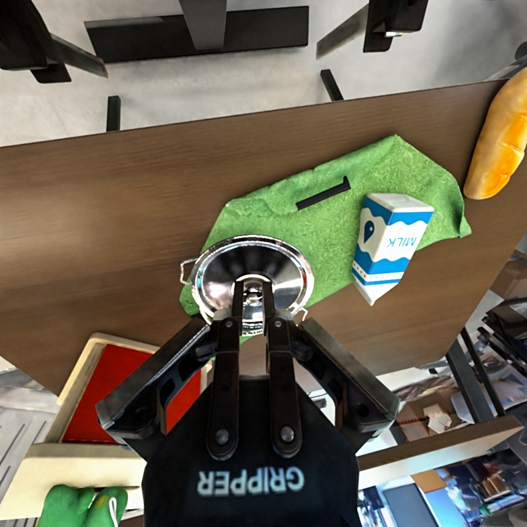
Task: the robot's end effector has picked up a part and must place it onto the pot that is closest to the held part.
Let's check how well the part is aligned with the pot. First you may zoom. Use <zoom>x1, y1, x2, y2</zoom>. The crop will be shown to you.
<zoom>150, 130, 400, 380</zoom>
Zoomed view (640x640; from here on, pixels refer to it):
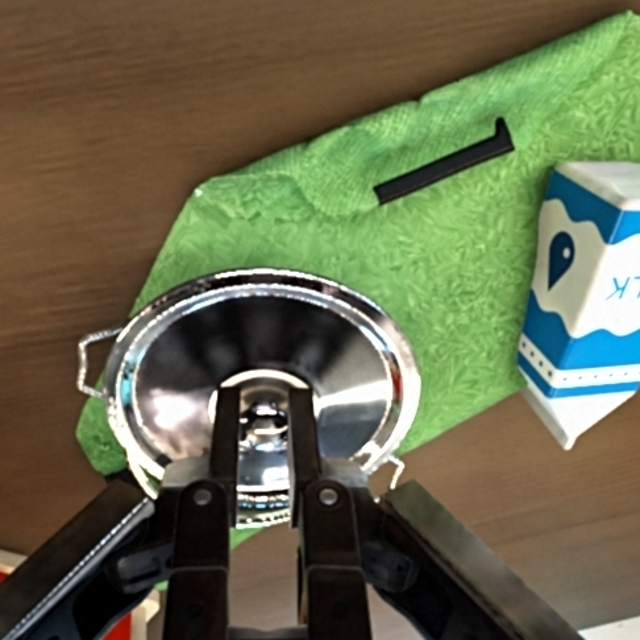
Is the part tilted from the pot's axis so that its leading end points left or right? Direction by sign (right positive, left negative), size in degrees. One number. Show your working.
Leading end at (263, 402)
10 mm back along its center line: (263, 424)
If it were straight, that would be at (268, 423)
The difference has a component of 4.5 px left
At about 3.27 px/mm, that's 4.5 / 3.27 = 1.4 mm
Its tail end leans asin(1.4 / 10) = 8° that way, so its leading end points right
So: 8
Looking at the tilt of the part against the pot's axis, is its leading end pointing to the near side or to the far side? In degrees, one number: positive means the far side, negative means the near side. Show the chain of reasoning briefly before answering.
If it were straight, the part would be seen about 41° from end-on
It's seen about 43° from end-on
Its tail end leans 43 - 41 = 2° to the far side, so its leading end points to the near side
So: -2
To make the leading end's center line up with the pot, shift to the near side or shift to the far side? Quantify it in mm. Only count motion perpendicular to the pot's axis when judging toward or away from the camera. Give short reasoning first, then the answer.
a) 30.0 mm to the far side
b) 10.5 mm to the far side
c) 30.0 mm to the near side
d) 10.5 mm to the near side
Leading end at (263, 402), pot at (261, 441)
Gap along the axis ≈ 12.9 mm
Pushed straight on, it lands at (258, 377)
Its miss has a component of 63.3 px to the near side
Scale that way ≈ 2.11 px/mm
Offset = 63.3 / 2.11 = 30.0 mm
So: a
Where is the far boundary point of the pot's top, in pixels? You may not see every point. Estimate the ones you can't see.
(278, 524)
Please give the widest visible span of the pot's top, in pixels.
270
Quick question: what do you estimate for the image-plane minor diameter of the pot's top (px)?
193
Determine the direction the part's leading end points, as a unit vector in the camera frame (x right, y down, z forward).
[-0.04, -0.60, 0.80]
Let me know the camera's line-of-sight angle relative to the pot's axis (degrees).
45
